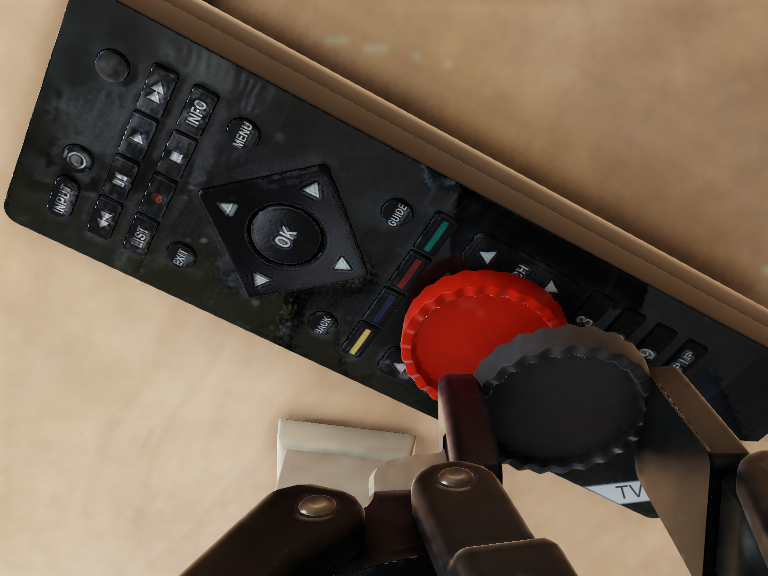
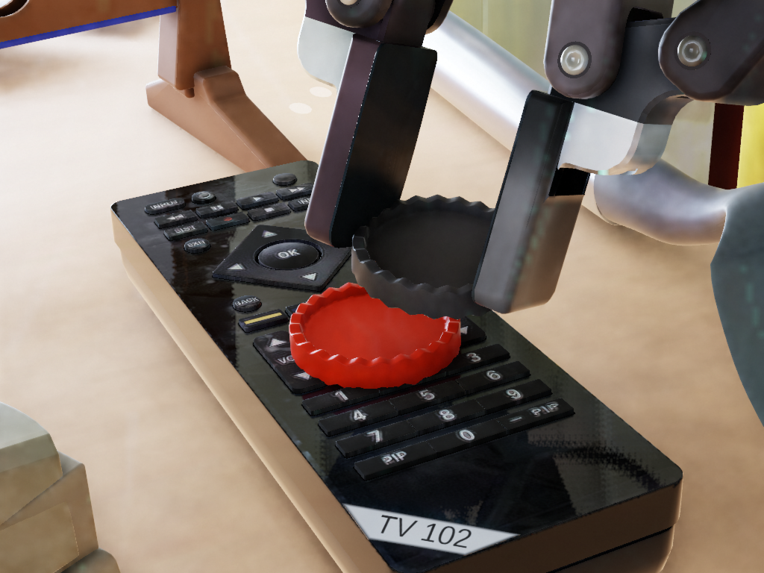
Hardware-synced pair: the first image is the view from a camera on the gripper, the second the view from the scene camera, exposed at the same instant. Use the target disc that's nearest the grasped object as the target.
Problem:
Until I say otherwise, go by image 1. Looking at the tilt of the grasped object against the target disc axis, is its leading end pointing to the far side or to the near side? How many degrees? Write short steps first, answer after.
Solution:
If it were straight, the grasped object would be seen about 44° from end-on
It's seen about 48° from end-on
Its rear end leans 48 - 44 = 4° to the far side, so its leading end points to the near side
Final answer: Near side, 4 deg

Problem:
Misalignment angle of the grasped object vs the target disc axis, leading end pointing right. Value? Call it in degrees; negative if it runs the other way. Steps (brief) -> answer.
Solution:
Leading end at (556, 389)
10 mm back along its center line: (565, 431)
If it were straight, that would be at (558, 429)
The difference has a component of 7.0 px right
At about 5.9 px/mm, that's 7.0 / 5.9 = 1.2 mm
Its rear end leans asin(1.2 / 10) = 7° that way, so its leading end points left
Final answer: -7

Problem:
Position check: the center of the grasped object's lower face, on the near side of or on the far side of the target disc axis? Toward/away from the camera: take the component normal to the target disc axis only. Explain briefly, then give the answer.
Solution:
Image 1: leading end at (556, 389), target disc at (484, 354)
Image 2: leading end at (440, 269), target disc at (374, 318)
Let g be the gap along the axis, d the offset away from image 1's camera, and s the offset to the right in image 1
s ≈ 13.3 mm
In image 1 it looks 5.8 mm out along the axis: 0.66 g + 0.75 d - 0.04 s = 5.8
In image 2 it looks 8.5 mm out along the axis: 0.87 g - 0.41 d - 0.26 s = 8.5
Solving: g = 12.5 mm, d = -2.6 mm
Final answer: Near side
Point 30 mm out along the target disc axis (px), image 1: (480, 472)
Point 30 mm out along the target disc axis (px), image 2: (367, 174)
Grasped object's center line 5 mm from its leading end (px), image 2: (441, 246)
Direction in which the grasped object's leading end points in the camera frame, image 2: [-0.03, 0.83, 0.56]
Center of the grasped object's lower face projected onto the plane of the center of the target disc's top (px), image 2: (441, 327)
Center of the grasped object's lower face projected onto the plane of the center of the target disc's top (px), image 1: (553, 344)

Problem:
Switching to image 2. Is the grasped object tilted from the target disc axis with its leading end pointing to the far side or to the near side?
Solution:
Far side

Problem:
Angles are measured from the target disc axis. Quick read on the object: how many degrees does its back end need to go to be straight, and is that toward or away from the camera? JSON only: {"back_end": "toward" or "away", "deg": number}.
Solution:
{"back_end": "away", "deg": 6}
